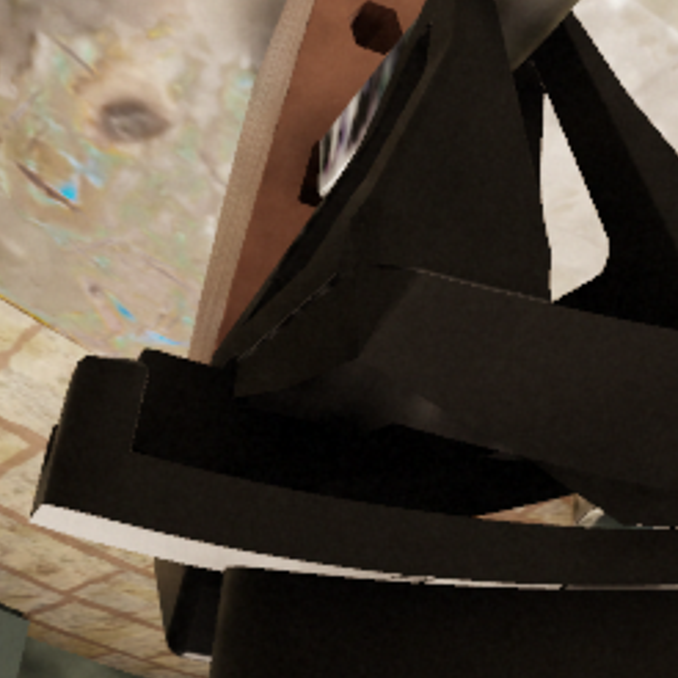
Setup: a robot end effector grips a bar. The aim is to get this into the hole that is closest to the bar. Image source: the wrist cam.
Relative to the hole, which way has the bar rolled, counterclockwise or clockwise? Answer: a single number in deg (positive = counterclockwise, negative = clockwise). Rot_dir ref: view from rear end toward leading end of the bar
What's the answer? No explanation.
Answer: 11.1
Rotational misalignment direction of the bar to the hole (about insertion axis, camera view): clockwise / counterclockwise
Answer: counterclockwise
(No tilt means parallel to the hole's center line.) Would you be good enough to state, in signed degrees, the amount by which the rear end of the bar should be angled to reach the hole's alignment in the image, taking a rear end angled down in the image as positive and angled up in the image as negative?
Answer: +9.7°
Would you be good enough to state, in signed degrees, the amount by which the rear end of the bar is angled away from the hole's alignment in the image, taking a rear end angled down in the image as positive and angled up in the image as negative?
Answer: -9.7°
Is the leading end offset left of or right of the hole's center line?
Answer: right
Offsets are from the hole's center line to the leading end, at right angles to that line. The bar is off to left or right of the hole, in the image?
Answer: Right
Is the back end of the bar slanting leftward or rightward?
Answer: It slants rightward.
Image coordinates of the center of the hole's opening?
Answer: (337, 180)
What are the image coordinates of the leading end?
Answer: (347, 173)
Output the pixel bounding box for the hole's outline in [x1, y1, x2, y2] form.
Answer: [297, 138, 375, 221]
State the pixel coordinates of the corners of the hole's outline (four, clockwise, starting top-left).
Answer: (314, 138), (375, 159), (360, 221), (297, 201)
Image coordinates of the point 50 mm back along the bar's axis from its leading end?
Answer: (437, 71)
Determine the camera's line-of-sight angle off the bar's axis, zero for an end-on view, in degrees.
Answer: 31.6 degrees
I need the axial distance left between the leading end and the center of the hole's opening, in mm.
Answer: 3 mm
